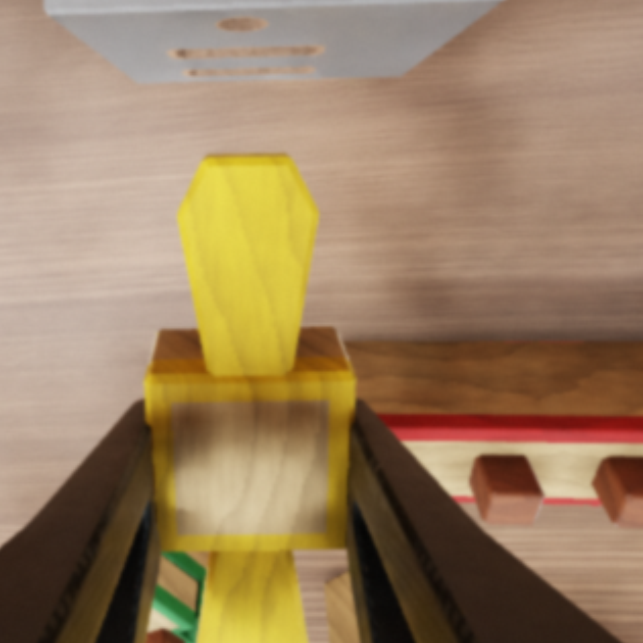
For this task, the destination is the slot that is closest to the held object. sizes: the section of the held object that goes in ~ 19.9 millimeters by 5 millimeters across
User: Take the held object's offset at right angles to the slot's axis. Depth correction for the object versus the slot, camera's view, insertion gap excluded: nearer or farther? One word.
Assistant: farther
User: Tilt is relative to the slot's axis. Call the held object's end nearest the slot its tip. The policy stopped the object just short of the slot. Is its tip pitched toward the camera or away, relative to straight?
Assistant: Its tip is pitched toward the camera.
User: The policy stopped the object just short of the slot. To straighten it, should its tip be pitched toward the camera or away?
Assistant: Its tip should be pitched away from the camera.
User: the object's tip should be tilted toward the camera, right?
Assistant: no
